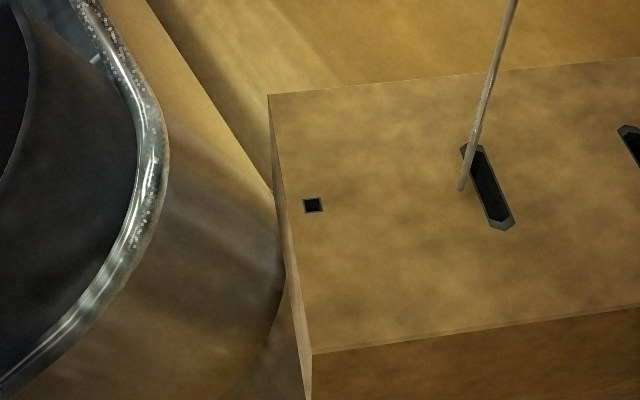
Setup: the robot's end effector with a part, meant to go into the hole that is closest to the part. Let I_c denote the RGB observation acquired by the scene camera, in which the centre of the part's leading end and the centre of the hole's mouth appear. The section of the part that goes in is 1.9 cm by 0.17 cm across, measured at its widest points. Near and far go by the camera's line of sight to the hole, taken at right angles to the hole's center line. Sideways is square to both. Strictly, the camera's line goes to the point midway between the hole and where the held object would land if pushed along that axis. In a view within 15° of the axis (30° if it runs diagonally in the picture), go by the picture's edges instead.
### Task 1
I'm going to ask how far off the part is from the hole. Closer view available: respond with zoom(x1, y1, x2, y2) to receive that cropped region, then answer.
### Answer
zoom(260, 0, 640, 380)
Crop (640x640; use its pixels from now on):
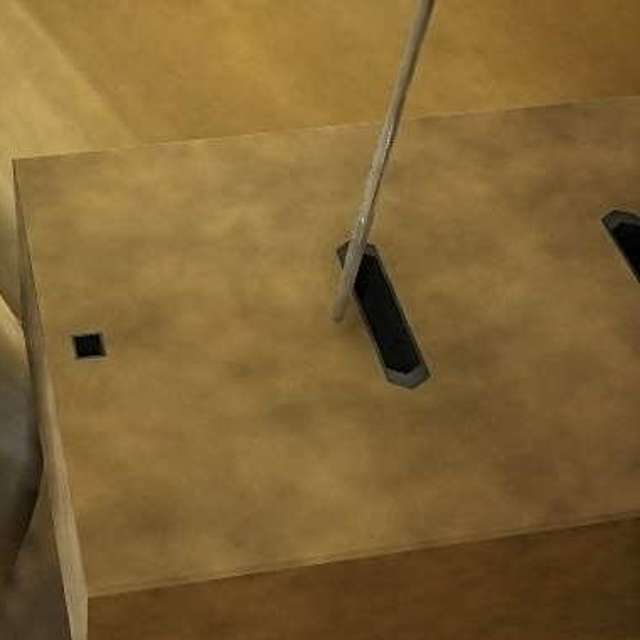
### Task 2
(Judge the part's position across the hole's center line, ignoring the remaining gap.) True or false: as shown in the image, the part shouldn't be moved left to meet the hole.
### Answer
True
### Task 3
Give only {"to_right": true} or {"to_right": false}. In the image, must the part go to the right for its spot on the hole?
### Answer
{"to_right": true}
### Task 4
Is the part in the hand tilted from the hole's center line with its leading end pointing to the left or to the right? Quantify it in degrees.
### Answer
left, 1 degree
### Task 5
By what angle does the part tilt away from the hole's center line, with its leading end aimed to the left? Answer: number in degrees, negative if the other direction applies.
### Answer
1
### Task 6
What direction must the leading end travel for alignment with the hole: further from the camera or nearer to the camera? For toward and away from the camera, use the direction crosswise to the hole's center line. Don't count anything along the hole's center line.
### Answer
nearer
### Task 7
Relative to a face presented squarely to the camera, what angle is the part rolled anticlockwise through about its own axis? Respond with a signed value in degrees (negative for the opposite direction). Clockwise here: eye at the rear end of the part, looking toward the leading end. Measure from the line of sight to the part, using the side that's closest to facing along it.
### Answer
2
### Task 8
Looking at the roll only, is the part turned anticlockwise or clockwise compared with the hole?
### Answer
clockwise
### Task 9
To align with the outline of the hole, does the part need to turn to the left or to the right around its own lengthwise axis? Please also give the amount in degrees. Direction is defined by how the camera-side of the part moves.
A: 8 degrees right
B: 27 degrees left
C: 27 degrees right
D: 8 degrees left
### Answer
C
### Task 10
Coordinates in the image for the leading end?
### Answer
(346, 277)
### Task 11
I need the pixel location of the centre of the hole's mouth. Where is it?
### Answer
(381, 310)
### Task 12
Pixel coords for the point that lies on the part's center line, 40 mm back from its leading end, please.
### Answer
(416, 44)
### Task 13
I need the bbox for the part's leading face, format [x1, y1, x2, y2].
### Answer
[330, 233, 362, 325]
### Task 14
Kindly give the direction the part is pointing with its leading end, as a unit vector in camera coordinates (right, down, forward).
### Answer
[-0.03, 0.62, 0.79]
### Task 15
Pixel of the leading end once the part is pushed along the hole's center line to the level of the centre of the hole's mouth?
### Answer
(345, 283)
